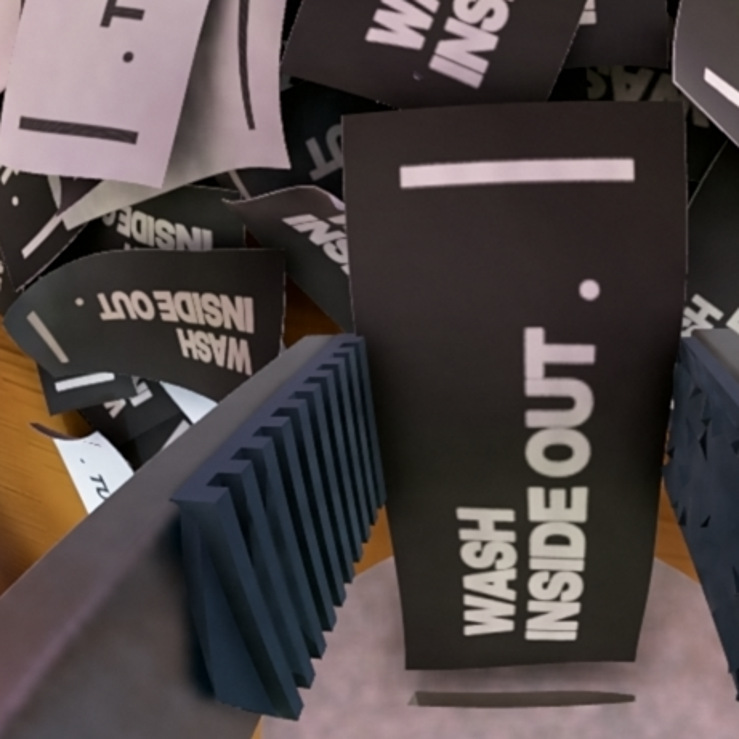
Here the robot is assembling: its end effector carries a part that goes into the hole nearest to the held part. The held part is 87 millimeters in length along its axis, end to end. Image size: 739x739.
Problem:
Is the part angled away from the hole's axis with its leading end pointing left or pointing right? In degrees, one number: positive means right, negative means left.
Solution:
1.1
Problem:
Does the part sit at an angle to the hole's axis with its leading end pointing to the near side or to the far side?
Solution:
near side
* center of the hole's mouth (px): (522, 699)
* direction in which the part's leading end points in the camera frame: [0.03, 0.93, 0.36]
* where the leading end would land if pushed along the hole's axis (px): (520, 689)
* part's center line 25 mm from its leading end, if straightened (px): (522, 572)
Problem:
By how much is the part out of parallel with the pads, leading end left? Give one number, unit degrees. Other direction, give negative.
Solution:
0.2
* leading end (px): (520, 668)
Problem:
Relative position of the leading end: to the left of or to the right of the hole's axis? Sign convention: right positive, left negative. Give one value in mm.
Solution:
0
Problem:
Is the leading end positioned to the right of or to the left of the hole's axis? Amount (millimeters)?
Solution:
0 mm
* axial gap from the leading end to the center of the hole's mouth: 7 mm
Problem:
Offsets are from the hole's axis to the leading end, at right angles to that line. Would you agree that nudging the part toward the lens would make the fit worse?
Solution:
No
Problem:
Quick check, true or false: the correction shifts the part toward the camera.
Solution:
True
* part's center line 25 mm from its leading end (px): (519, 559)
